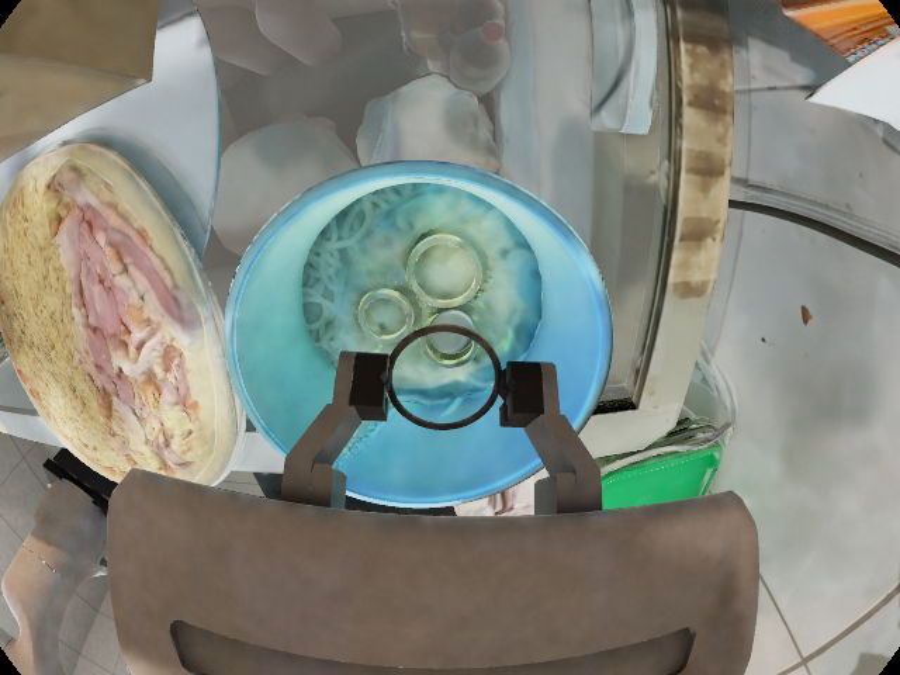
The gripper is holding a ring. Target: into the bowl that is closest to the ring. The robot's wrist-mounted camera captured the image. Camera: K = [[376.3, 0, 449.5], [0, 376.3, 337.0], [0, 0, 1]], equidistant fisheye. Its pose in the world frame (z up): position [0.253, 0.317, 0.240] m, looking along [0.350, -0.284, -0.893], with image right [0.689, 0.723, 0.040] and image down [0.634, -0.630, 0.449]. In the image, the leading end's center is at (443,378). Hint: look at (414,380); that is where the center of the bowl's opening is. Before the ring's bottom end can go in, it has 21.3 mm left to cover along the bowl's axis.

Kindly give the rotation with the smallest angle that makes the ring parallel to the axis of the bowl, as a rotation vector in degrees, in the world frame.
[5, 5, 0]

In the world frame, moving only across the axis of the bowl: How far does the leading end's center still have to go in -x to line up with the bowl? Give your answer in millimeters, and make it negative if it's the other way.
-2.7

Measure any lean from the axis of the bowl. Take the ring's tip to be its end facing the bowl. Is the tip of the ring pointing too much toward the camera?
No

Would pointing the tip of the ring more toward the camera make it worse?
No

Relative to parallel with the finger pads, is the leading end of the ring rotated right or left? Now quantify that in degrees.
Unclear from this view: somewhere between 20° left and 22° right. I'd look again from closer, or from another side.

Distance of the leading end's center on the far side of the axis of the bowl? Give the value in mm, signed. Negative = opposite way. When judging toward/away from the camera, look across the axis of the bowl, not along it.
-14.7

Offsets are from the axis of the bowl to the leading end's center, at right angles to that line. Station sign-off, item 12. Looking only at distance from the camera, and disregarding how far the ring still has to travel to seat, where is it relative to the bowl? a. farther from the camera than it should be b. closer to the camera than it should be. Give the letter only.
b

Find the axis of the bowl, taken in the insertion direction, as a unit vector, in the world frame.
[0.00, 0.00, -1.00]

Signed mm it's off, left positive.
-10.4 mm

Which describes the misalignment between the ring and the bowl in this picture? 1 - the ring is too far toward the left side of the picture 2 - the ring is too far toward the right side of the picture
2

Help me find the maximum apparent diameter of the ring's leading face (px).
116 px

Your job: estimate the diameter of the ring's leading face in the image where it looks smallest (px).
104 px

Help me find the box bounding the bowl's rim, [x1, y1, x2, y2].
[233, 176, 603, 502]

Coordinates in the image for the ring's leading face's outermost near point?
(445,323)

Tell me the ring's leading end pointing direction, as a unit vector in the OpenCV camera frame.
[-0.04, -0.34, 0.94]

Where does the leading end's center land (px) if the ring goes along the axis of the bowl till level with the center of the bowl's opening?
(442,348)
